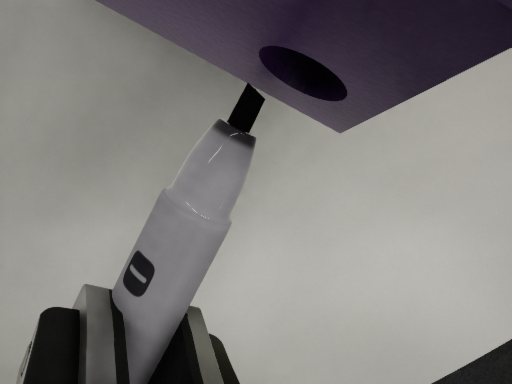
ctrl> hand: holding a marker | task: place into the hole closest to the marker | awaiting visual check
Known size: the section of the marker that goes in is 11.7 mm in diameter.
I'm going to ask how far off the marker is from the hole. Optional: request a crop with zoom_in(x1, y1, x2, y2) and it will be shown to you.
zoom_in(100, 40, 360, 300)
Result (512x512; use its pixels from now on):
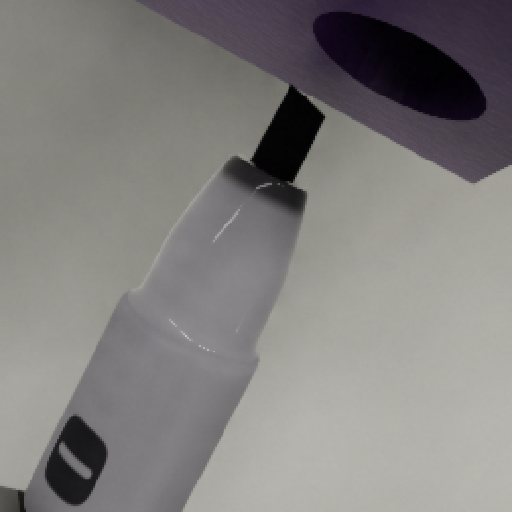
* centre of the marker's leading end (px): (311, 94)
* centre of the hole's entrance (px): (398, 69)
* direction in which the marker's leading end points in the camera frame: [0.46, -0.86, -0.21]
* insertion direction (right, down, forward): [0.46, -0.89, 0.06]
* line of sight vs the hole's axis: 70 degrees
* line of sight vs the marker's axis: 90 degrees
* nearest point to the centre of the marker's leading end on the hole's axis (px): (387, 90)
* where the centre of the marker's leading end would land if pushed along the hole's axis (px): (320, 76)
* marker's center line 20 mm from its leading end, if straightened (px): (217, 273)
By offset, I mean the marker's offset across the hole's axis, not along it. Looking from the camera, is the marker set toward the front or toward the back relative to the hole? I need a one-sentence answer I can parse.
It is set toward the back.
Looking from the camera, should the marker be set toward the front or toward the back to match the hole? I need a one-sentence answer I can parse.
It should be set toward the front.
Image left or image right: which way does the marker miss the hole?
Image left
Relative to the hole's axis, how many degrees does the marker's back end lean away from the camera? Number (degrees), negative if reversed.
15
